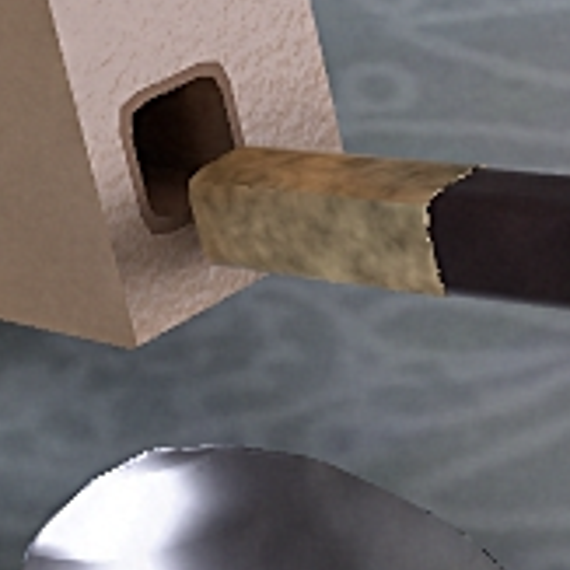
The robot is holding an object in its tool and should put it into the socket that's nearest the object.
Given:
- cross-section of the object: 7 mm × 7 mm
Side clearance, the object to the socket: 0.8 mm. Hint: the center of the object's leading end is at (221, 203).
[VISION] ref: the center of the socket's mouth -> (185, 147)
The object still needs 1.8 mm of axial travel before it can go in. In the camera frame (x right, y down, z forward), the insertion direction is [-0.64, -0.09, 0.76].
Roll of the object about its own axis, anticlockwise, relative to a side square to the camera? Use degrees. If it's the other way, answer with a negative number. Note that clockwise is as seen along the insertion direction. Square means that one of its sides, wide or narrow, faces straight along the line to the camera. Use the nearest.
28
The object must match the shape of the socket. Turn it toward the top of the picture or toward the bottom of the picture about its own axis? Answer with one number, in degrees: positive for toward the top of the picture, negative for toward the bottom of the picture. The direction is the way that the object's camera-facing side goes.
1
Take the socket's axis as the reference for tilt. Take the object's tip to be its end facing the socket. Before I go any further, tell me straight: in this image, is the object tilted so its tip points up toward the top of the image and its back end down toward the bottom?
No
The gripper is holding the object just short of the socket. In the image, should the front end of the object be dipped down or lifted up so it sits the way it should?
up
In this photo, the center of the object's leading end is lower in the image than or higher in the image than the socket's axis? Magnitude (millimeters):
4 mm lower
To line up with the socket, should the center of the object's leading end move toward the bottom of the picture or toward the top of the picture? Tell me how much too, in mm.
4 mm up
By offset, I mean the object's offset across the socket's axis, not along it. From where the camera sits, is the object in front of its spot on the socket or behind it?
behind
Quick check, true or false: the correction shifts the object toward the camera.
True
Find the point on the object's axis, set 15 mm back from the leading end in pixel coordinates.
(384, 221)
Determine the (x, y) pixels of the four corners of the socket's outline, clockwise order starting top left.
(124, 111), (216, 67), (244, 181), (154, 228)
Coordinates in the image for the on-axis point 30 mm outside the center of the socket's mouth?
(513, 188)
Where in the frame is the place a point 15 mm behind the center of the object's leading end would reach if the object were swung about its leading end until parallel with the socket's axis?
(375, 226)
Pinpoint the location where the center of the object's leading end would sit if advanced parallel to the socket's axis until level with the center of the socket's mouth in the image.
(203, 201)
